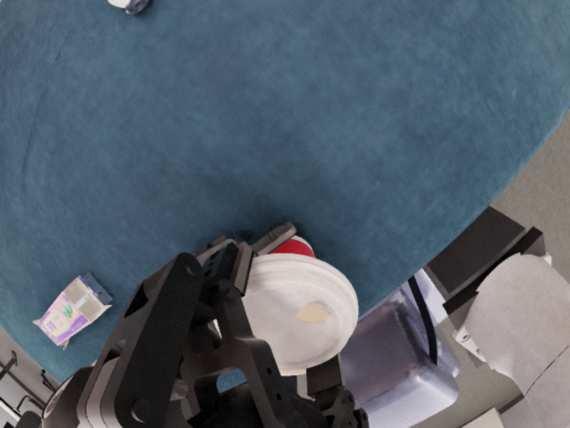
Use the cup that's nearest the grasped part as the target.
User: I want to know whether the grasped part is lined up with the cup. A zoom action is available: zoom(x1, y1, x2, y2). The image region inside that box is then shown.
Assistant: zoom(140, 108, 460, 428)
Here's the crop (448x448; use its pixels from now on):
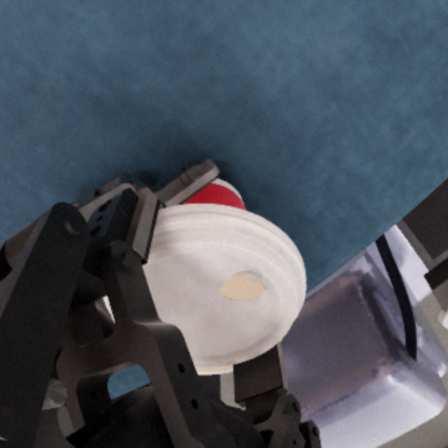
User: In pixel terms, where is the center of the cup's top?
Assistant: x=202, y=330
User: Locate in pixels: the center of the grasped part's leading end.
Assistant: x=203, y=290
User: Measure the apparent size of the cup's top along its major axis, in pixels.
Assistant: 168 px
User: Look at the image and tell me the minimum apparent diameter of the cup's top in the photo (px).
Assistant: 109 px
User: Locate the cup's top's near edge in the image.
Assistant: x=205, y=265
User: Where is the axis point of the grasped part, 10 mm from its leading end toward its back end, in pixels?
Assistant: x=202, y=308
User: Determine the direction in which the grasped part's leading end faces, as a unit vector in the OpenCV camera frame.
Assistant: [0.03, -0.38, 0.92]
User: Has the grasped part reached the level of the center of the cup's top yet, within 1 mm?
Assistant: no
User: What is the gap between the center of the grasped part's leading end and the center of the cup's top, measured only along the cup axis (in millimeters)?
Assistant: 5.3 mm
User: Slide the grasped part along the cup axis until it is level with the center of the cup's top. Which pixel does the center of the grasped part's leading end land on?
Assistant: x=203, y=281
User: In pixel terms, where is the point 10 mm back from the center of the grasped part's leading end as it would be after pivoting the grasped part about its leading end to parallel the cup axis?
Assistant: x=202, y=307
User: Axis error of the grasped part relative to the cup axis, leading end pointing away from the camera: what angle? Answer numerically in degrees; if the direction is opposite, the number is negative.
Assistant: -1
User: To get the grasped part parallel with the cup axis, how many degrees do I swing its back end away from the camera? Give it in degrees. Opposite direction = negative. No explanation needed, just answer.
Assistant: -1
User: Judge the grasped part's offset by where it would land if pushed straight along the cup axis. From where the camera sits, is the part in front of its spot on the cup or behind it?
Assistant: in front
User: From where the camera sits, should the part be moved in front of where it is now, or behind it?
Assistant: behind
